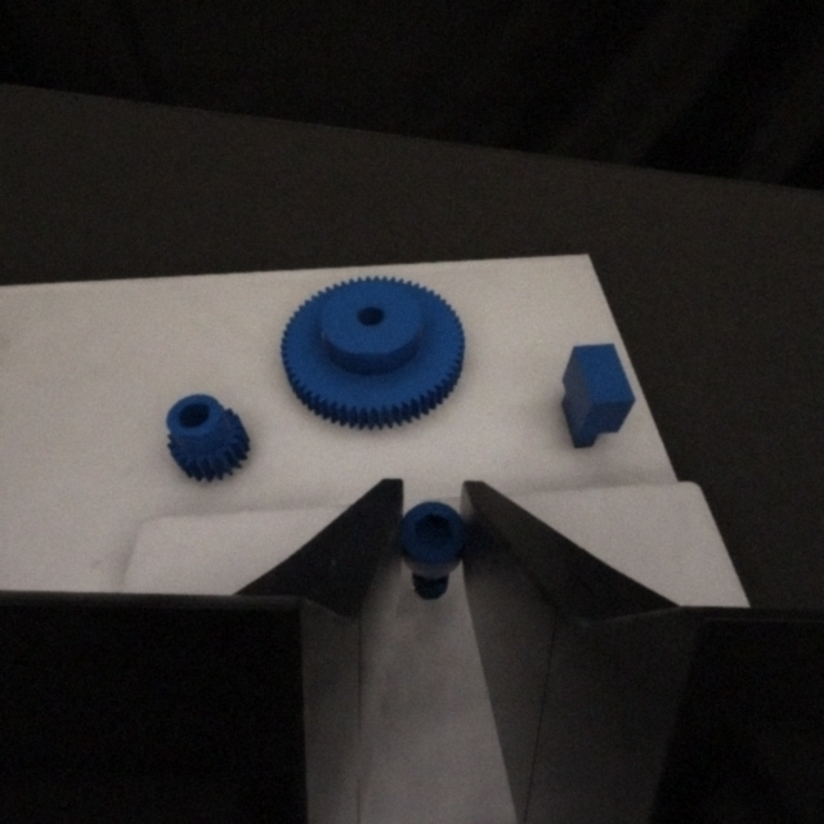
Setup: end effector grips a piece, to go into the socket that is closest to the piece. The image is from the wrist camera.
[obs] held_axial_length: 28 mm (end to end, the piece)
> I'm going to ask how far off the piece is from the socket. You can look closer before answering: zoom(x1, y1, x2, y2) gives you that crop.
zoom(370, 510, 500, 640)
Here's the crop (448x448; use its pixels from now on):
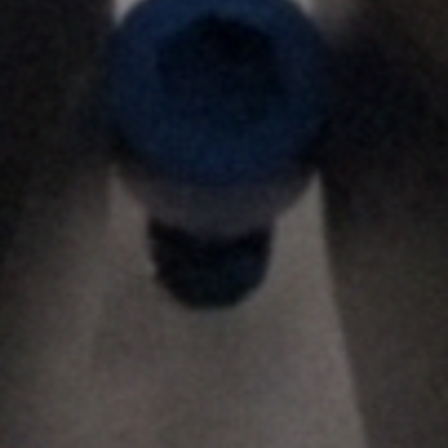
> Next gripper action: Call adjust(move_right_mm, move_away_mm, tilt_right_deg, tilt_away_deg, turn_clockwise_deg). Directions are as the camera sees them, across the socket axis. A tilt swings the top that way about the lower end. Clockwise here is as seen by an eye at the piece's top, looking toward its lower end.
adjust(-0.3, 2.7, 0, -1, 0)
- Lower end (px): x=210, y=247
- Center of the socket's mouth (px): x=205, y=245
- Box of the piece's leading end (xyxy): [148, 188, 271, 309]
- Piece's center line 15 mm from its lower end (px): x=213, y=163
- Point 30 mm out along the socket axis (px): x=214, y=78
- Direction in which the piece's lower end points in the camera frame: [0.01, 0.59, 0.81]
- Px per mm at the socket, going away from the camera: 14.0
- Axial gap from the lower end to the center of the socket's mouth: 0.008 m
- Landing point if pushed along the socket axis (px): x=208, y=285
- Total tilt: 1°
